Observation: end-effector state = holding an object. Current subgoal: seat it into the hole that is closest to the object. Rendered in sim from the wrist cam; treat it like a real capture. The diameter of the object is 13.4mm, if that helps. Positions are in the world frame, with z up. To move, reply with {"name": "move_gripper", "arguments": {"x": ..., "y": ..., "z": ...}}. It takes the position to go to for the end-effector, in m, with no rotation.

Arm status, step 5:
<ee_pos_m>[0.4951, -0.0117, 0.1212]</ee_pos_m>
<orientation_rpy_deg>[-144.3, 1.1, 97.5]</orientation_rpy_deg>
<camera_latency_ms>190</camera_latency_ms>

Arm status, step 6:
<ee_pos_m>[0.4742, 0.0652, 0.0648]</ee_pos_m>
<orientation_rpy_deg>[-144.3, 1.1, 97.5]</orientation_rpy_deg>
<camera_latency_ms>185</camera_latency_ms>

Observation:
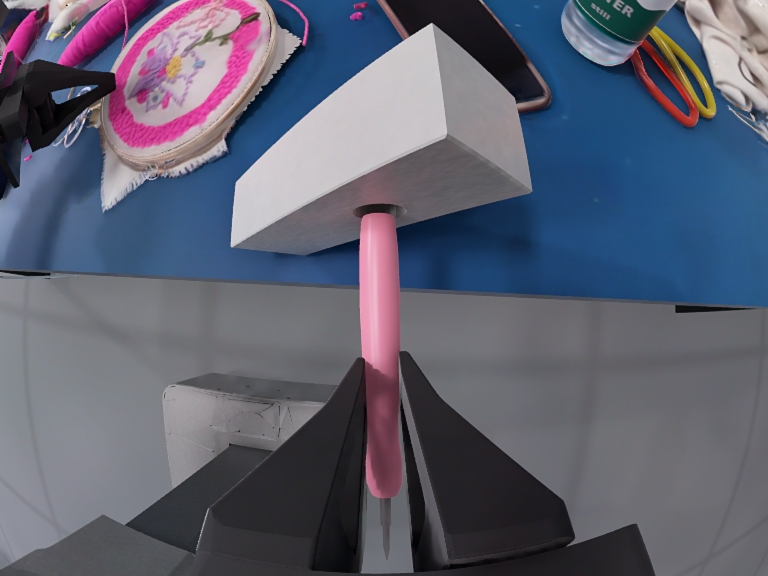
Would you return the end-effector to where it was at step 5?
{"name": "move_gripper", "arguments": {"x": 0.4951, "y": -0.0117, "z": 0.1212}}
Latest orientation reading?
[-144.3, 1.1, 97.5]
